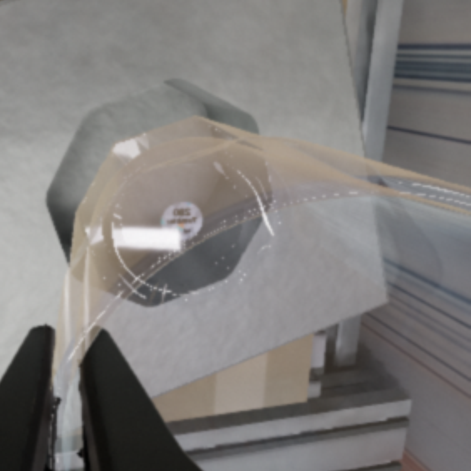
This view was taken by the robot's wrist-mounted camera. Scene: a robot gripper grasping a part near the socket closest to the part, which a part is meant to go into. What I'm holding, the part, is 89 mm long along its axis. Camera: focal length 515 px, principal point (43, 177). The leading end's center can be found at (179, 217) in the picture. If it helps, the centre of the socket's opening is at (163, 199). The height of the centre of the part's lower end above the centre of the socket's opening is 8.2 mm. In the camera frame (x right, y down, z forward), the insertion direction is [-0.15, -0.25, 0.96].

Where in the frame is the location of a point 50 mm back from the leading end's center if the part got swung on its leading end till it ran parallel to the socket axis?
(271, 292)

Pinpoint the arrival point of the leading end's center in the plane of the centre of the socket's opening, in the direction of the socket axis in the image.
(169, 209)

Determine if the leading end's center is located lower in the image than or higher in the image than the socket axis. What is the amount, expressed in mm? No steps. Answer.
lower, 4 mm

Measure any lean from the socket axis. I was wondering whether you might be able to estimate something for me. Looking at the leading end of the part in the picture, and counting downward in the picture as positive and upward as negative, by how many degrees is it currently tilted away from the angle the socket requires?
-3°
